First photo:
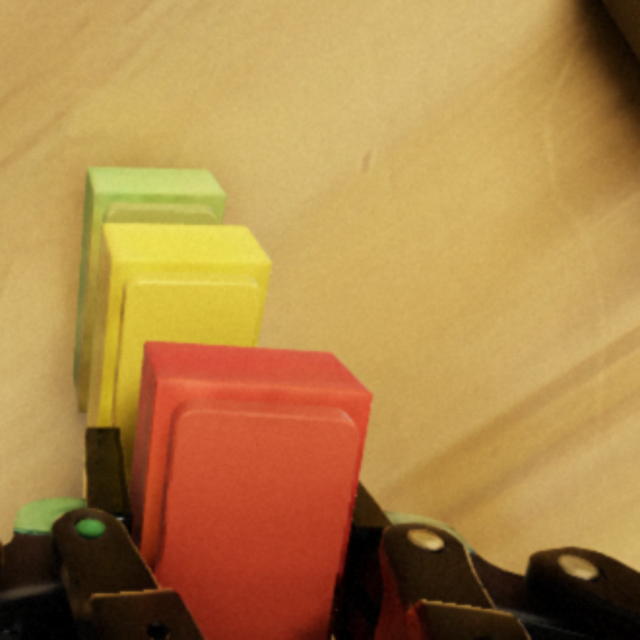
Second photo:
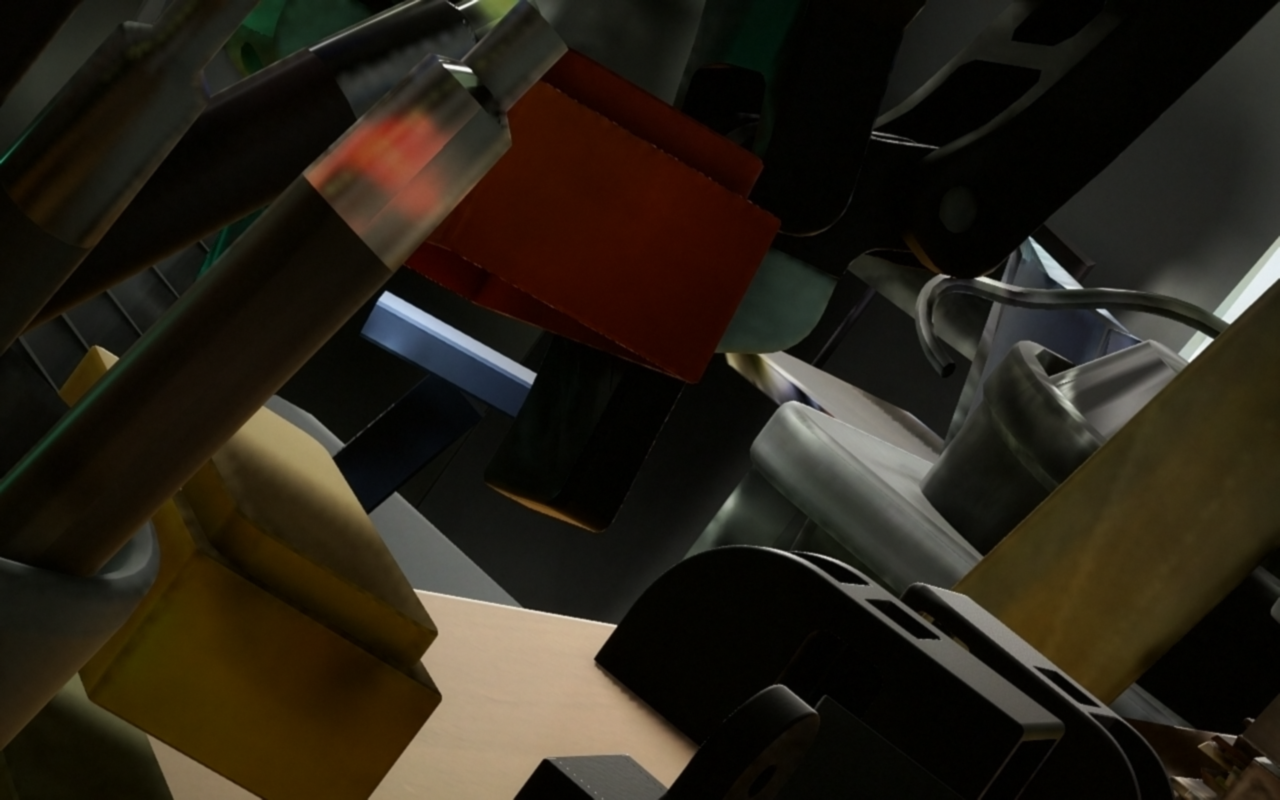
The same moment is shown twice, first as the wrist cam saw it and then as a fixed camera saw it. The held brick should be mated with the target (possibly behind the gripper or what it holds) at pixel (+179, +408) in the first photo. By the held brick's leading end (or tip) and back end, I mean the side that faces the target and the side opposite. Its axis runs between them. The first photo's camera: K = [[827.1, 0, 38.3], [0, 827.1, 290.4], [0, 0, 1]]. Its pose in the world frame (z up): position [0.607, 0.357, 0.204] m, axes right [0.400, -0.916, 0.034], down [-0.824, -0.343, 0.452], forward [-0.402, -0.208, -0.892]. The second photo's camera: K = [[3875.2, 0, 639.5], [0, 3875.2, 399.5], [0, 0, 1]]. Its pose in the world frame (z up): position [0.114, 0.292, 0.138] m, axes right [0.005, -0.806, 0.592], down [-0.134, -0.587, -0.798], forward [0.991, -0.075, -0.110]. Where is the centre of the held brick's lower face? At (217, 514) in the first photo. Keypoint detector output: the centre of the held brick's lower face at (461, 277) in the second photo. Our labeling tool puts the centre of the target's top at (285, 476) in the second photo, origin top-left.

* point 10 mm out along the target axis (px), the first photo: (188, 437)
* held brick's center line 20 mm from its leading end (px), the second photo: (547, 113)
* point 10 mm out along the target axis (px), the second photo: (339, 402)
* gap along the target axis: 29.0 mm
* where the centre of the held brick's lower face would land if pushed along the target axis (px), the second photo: (304, 493)
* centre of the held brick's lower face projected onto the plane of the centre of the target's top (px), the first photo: (186, 418)

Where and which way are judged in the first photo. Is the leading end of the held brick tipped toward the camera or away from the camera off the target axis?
away

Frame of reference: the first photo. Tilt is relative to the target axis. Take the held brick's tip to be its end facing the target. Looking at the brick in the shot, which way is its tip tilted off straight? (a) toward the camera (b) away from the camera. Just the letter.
b

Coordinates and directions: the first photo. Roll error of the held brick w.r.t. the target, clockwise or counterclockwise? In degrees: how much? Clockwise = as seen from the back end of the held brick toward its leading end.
clockwise, 1°

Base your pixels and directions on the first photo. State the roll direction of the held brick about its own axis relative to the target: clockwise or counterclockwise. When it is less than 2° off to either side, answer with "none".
none

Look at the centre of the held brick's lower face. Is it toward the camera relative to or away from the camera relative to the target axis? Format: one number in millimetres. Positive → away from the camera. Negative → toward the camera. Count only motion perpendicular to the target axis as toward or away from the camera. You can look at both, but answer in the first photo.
3.1

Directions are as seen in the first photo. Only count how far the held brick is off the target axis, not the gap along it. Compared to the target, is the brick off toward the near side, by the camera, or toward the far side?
Toward the far side, 3.1 mm.

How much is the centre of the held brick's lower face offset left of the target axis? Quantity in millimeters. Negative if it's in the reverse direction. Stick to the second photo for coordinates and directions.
-2.7
